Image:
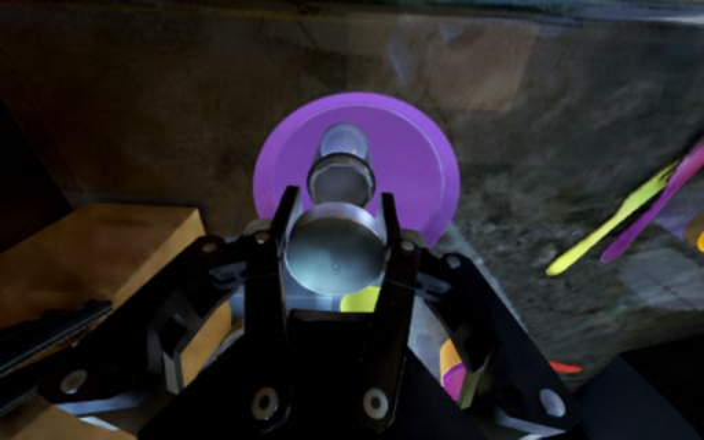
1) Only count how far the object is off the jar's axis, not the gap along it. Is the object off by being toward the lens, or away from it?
Away from the lens, 6 mm.

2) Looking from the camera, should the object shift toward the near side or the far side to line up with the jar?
Near side

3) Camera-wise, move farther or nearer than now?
Nearer
